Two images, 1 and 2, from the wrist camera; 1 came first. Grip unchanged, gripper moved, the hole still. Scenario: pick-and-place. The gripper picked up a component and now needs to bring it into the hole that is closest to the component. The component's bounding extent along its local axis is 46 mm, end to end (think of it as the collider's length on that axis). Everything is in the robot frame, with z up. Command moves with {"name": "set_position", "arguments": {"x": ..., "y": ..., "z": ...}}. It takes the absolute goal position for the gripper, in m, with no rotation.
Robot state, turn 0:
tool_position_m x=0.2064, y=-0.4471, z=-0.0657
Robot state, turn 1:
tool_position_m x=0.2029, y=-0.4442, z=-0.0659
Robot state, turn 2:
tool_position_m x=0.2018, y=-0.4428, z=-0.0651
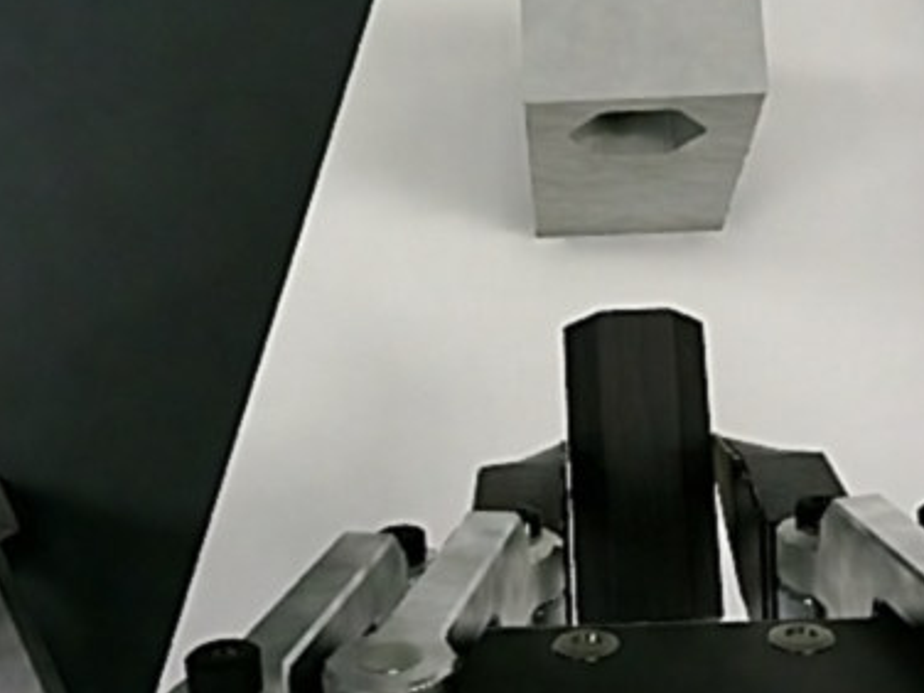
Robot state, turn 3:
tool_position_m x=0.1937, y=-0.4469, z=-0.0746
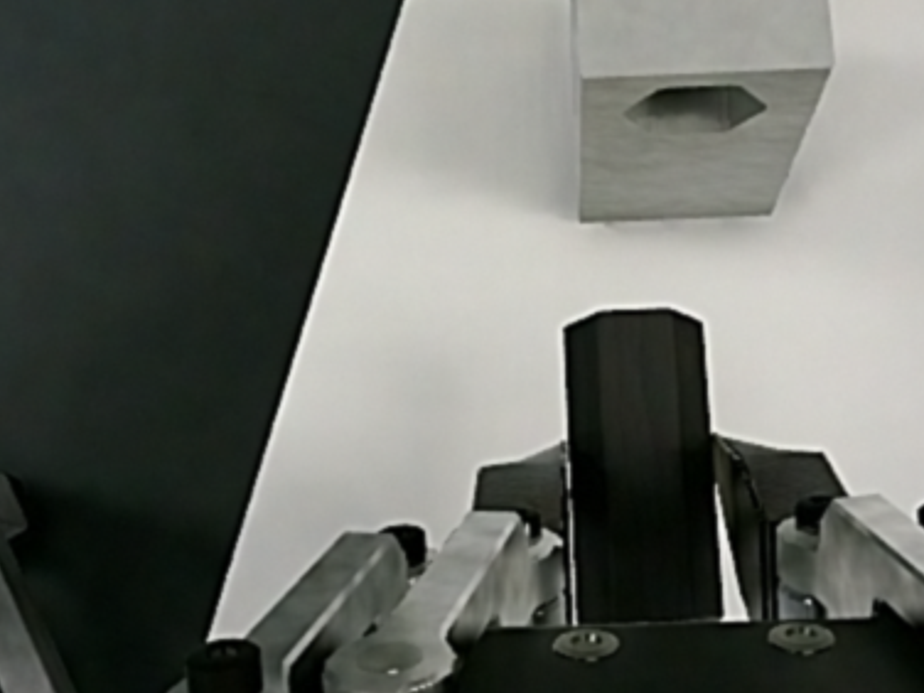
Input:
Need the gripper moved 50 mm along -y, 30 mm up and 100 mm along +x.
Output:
{"name": "set_position", "arguments": {"x": 0.2937, "y": -0.4969, "z": -0.0446}}

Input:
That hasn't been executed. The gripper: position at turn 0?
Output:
x=0.2064, y=-0.4471, z=-0.0657
